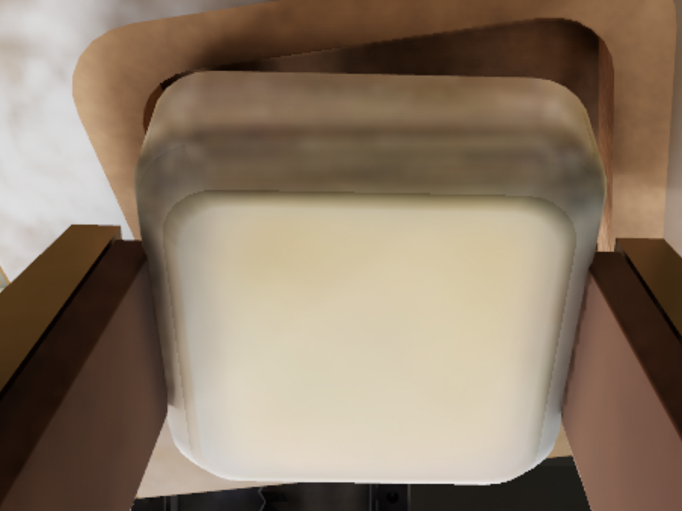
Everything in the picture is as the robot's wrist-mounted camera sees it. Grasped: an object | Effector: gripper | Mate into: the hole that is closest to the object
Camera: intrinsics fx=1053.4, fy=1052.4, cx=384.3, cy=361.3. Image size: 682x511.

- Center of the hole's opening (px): (397, 228)
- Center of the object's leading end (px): (368, 253)
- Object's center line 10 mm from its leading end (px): (367, 328)
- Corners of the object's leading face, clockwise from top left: (146, 60), (598, 73), (540, 402), (188, 394)
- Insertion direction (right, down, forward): [-0.01, -0.76, 0.65]
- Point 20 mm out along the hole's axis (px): (403, 407)
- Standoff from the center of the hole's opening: 3.8 mm
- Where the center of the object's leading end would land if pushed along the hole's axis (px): (368, 223)
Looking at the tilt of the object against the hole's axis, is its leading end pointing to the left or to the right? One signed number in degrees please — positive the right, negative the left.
1
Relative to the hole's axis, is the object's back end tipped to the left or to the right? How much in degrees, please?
Left, 1°
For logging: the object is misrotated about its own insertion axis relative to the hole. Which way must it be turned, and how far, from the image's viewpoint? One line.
counterclockwise 11 degrees
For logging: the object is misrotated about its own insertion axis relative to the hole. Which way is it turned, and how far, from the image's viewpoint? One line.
clockwise 11 degrees
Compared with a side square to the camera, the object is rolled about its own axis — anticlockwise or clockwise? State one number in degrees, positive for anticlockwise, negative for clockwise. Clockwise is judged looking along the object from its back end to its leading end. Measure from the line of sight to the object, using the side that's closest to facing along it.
0
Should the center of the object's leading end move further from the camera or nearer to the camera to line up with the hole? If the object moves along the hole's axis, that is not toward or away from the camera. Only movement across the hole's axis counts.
Further
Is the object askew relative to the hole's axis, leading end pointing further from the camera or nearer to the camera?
Further
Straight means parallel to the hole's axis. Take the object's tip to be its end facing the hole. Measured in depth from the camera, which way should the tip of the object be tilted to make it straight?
Toward the camera
